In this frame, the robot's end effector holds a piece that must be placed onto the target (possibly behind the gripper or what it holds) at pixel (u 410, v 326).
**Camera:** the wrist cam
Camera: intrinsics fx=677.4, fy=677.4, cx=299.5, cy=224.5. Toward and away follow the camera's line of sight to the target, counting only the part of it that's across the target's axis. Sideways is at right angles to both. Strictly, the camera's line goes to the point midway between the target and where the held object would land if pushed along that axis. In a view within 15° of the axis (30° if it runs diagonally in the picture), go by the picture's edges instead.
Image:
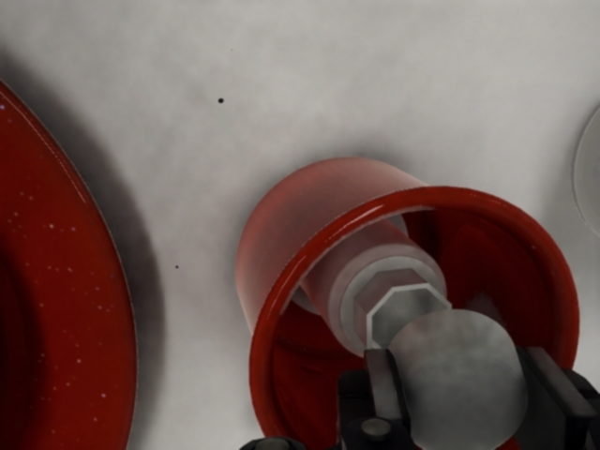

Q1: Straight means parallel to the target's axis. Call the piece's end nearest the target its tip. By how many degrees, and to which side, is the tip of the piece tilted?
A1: 15° to the right

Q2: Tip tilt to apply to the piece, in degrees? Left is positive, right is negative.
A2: +15°
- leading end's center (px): (449, 367)
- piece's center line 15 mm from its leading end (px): (462, 406)
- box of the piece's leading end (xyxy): [382, 309, 516, 421]
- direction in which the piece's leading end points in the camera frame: [0.02, -0.39, 0.92]

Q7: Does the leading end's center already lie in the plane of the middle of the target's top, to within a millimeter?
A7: no
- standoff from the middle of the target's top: 24 mm
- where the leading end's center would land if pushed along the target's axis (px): (411, 325)
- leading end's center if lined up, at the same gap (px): (448, 368)
